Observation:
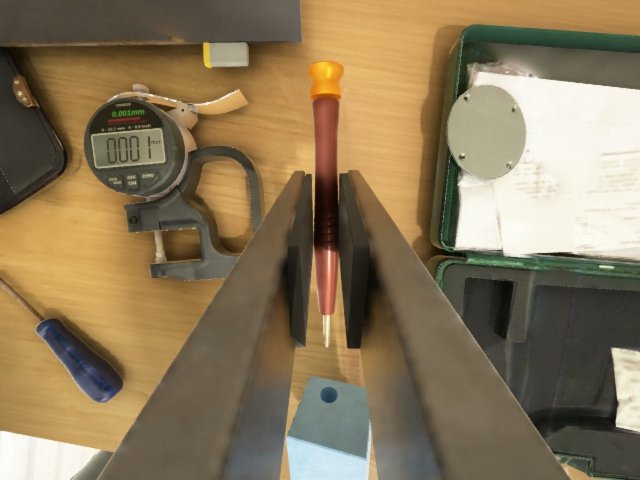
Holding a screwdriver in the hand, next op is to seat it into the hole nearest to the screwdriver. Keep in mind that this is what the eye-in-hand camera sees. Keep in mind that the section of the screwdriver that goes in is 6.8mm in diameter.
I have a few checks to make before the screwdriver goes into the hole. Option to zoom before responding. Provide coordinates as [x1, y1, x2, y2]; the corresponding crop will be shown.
[240, 290, 400, 450]
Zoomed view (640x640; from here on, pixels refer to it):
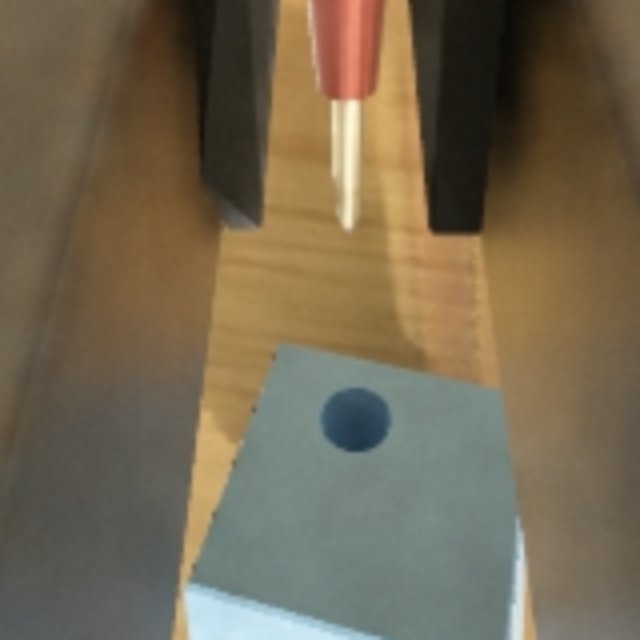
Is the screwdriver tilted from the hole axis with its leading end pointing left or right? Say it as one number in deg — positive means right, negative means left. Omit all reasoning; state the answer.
-1
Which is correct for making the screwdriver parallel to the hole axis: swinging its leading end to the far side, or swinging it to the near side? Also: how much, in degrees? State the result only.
1° to the far side
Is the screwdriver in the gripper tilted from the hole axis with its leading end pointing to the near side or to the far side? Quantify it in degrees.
1° to the near side
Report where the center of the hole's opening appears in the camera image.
(355,418)
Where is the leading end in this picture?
(348,233)
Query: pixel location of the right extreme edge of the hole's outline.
(391,418)
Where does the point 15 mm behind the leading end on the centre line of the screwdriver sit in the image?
(348,119)
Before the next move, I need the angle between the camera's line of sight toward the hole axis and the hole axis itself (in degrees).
40
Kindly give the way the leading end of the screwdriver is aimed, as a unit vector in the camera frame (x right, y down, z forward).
[0.01, 0.96, 0.29]
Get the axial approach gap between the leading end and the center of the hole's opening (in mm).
31.5
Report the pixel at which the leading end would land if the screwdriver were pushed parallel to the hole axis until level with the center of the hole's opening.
(355,442)
